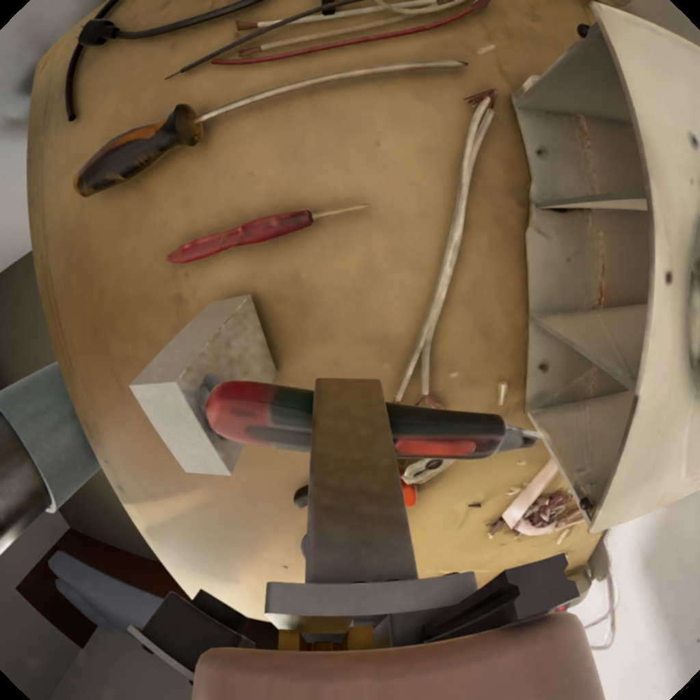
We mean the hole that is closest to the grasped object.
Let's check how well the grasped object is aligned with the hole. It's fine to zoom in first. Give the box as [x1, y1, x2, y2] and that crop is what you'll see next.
[60, 200, 420, 560]
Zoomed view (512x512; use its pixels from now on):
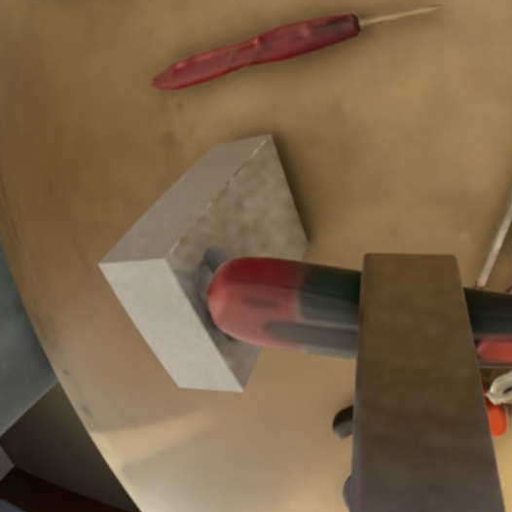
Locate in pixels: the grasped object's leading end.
[218, 295]
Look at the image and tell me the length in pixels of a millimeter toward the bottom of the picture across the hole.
3.0
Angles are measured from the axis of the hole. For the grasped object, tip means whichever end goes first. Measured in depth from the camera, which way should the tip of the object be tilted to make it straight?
Away from the camera
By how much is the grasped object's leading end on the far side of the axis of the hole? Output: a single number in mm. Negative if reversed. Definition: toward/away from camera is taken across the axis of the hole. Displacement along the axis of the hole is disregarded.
-8
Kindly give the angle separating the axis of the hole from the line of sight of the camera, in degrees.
56
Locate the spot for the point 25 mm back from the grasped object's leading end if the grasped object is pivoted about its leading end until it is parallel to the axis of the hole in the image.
[287, 292]
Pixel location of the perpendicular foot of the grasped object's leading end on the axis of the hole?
[231, 294]
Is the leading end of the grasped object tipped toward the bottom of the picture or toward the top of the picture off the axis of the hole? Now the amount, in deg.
11° up
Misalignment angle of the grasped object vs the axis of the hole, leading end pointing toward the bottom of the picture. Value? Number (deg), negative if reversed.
-11
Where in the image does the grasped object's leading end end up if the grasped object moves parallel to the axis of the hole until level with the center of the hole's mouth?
[211, 295]
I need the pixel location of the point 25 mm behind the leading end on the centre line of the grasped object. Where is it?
[292, 307]
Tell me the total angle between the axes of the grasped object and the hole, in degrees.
15
